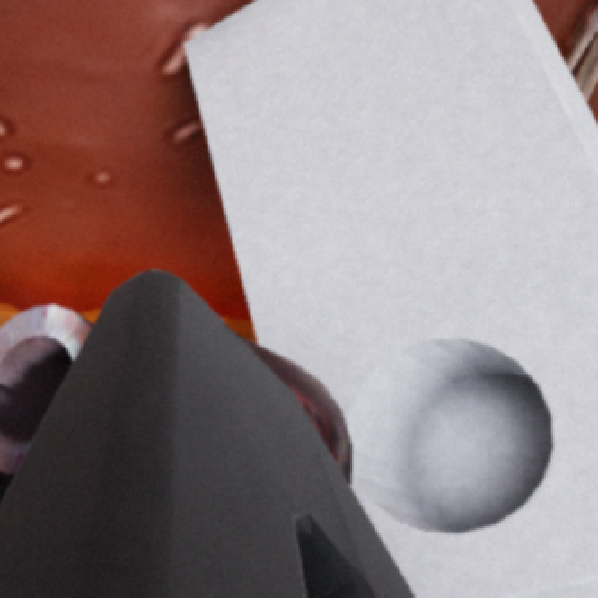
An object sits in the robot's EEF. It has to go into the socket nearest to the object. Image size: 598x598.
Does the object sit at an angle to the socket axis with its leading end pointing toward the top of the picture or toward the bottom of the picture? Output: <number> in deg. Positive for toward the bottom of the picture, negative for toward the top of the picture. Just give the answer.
1
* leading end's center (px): [252, 466]
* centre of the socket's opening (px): [443, 433]
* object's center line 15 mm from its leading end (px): [133, 421]
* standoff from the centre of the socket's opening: 30.8 mm
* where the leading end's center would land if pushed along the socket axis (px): [422, 522]
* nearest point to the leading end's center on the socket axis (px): [282, 354]
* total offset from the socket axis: 8.4 mm
